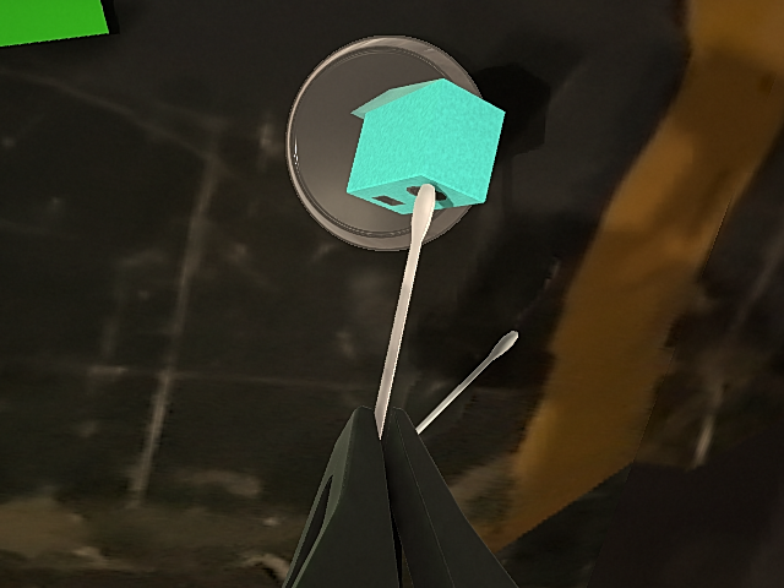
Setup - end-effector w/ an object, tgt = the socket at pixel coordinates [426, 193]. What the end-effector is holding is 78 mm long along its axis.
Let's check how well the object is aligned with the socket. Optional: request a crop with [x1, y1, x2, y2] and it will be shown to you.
[350, 130, 520, 300]
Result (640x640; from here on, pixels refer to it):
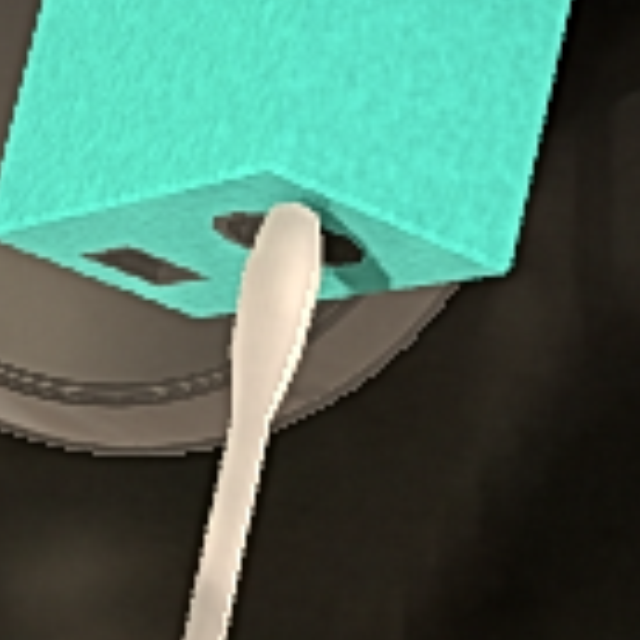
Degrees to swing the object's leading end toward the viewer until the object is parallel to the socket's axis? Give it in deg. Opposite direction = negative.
+16
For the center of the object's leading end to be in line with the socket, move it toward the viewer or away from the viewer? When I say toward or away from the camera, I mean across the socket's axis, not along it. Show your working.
Leading end at [297, 202], socket at [287, 240]
Gap along the axis ≈ 0.1 mm
Pushed straight in, it lands at [297, 200]
Its miss has a component of 40.4 px toward the viewer
Scale that way ≈ 4.27 px/mm
Offset = 40.4 / 4.27 = 9.5 mm
So: Away
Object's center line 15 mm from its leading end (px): [253, 408]
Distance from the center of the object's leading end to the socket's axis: 9.5 mm
